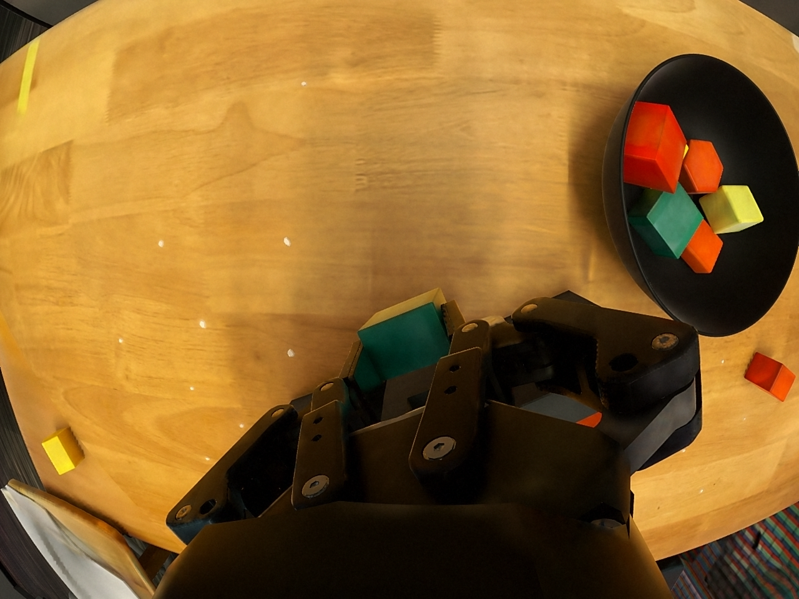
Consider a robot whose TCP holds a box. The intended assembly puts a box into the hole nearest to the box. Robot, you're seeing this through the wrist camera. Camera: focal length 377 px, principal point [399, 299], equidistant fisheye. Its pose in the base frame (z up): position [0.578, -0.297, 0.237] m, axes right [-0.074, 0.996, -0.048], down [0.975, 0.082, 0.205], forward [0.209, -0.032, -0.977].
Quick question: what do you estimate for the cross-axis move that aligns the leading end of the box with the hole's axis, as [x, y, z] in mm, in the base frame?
[0.1, -0.1, -1.0]

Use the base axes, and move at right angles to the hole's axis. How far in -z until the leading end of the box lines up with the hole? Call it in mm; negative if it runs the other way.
1.0

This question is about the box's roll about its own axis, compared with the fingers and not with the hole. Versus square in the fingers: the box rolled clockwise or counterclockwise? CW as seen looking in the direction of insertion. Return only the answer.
Clockwise

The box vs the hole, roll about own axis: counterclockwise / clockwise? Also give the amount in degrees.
Clockwise, 8.4°

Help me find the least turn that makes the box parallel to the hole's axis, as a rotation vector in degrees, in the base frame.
[-1, 2, -1]

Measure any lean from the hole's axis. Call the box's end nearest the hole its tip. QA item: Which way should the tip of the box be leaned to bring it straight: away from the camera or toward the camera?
The tip should be leaned 2.8° away from the camera.

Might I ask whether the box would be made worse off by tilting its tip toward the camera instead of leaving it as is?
Yes

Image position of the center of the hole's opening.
[441, 400]

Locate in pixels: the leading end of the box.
[422, 356]

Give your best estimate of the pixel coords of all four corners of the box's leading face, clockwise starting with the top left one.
[395, 356], [460, 332], [455, 356], [379, 383]

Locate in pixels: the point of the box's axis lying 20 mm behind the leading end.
[403, 315]

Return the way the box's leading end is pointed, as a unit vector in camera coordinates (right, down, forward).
[0.41, 0.90, 0.12]

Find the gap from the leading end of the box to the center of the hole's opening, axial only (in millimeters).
24.2 mm
